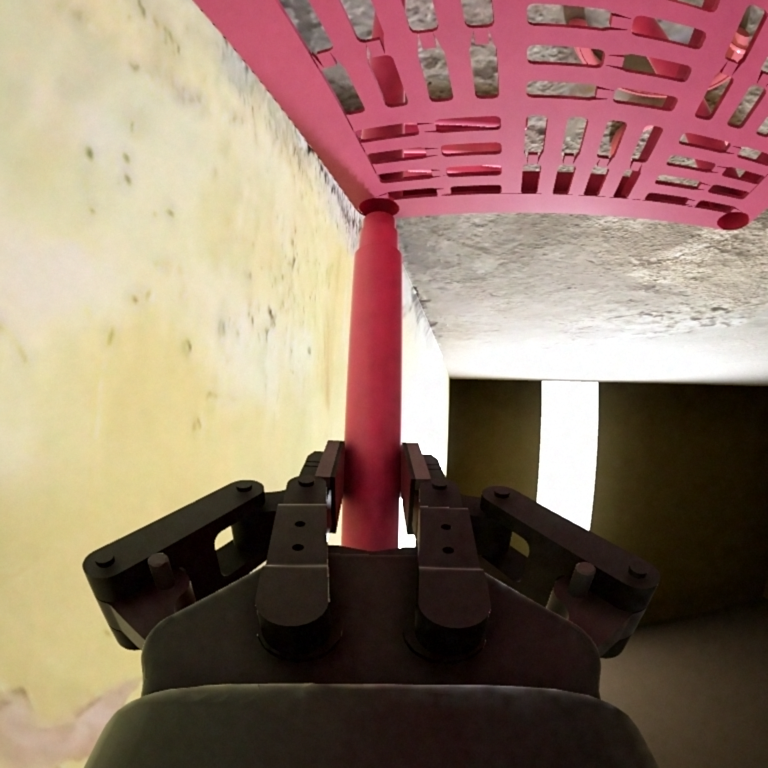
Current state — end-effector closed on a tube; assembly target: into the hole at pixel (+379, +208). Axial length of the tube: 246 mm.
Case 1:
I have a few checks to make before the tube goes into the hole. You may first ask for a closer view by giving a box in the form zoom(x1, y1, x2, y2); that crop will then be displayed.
zoom(270, 130, 470, 330)
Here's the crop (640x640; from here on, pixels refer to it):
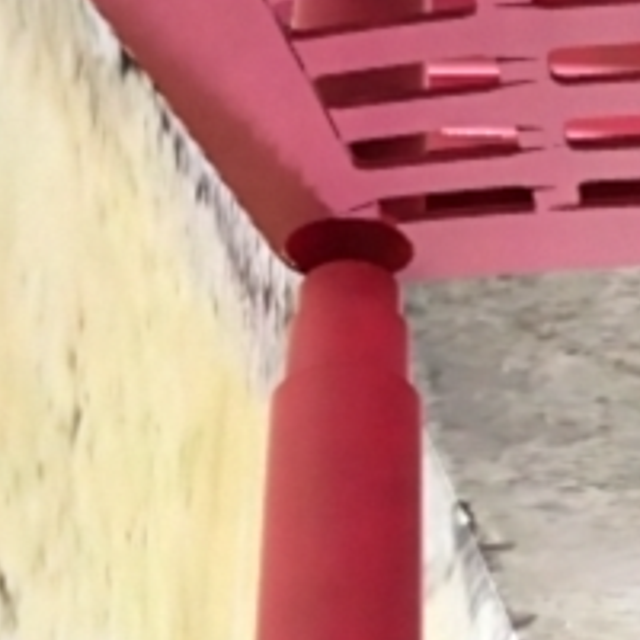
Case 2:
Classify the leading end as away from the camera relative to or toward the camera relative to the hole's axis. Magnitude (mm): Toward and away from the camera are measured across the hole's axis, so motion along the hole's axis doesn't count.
11.0 mm away
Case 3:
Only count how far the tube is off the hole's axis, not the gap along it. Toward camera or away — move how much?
11.0 mm toward the camera.
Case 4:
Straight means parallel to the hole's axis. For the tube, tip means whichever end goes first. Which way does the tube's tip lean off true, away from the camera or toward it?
Away
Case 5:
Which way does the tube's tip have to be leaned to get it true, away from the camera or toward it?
Toward
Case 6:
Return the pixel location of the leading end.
[349, 295]
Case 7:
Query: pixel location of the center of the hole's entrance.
[349, 249]
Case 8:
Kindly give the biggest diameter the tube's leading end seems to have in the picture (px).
106
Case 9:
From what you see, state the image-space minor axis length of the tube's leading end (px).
68
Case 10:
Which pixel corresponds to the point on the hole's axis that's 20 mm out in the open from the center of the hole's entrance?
[344, 356]
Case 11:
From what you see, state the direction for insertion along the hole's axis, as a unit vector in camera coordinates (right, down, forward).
[0.04, -1.00, 0.07]
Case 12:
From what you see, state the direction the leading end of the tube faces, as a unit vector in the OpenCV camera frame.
[0.02, -0.96, 0.29]
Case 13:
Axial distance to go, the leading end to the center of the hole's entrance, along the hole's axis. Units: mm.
2.8 mm
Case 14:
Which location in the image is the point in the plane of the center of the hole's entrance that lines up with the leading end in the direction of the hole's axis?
[350, 281]
